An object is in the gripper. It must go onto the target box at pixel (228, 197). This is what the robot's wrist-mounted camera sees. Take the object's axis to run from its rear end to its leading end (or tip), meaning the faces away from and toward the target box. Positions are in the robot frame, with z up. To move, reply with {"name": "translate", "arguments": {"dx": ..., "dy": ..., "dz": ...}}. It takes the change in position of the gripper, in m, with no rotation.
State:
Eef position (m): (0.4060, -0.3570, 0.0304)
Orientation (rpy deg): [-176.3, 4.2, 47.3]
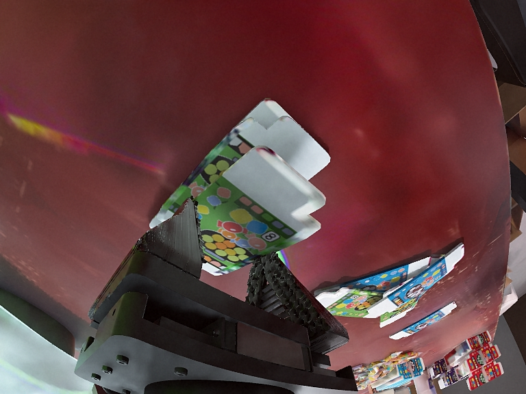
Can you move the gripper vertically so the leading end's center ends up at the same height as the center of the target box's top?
{"name": "translate", "arguments": {"dx": 0.0000, "dy": 0.0000, "dz": -0.0273}}
